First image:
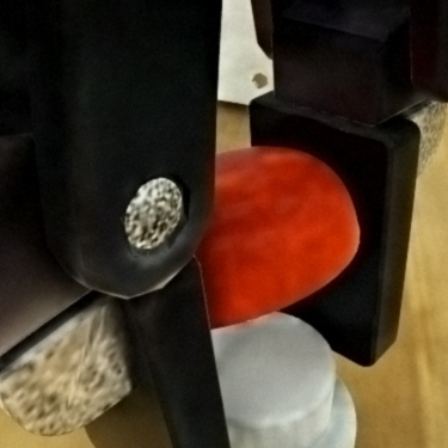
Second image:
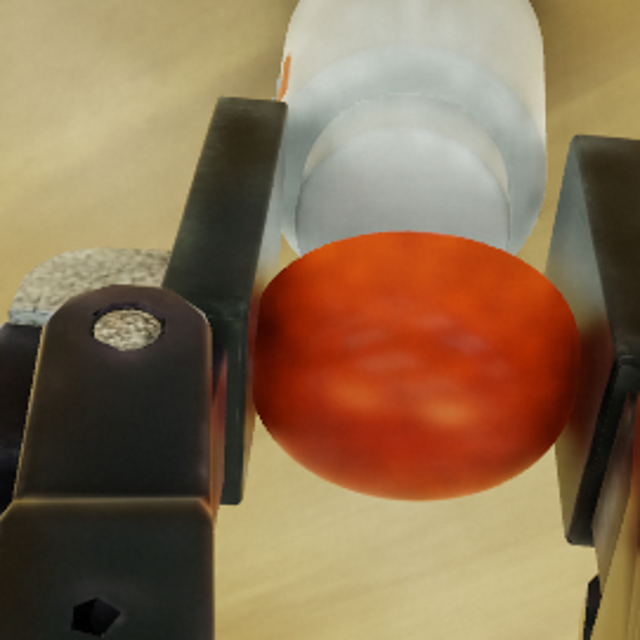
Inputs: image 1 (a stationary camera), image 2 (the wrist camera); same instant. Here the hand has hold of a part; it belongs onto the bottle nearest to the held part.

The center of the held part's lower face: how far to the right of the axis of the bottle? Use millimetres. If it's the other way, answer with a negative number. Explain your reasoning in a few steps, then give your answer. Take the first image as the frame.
Leading end at (235, 262), bottle at (257, 360)
Gap along the axis ≈ 17.2 mm
Pushed straight on, it lands at (237, 360)
Its miss has a component of 20.3 px left
Scale that way ≈ 7.24 px/mm
Offset = 20.3 / 7.24 = 2.8 mm
So: -2.8
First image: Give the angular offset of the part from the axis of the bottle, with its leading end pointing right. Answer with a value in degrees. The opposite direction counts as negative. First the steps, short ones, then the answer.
Leading end at (235, 262)
10 mm back along its center line: (212, 184)
If it were straight, that would be at (235, 190)
The difference has a component of 24.3 px left
At about 9.16 px/mm, that's 24.3 / 9.16 = 2.7 mm
Its tail end leans asin(2.7 / 10) = 16° that way, so its leading end points right
So: 16
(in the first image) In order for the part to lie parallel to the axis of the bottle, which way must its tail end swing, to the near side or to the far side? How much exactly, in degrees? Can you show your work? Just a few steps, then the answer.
If it were straight, the part would be seen about 52° from end-on
It's seen about 66° from end-on
Its tail end leans 66 - 52 = 14° to the far side, so its leading end points to the near side
So: 14° to the near side
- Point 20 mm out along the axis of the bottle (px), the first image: (260, 243)
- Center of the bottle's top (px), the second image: (401, 231)
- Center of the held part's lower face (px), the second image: (413, 339)
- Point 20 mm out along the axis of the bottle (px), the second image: (394, 333)
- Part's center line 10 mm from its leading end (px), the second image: (408, 430)
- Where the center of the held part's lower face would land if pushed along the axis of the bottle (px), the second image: (417, 251)
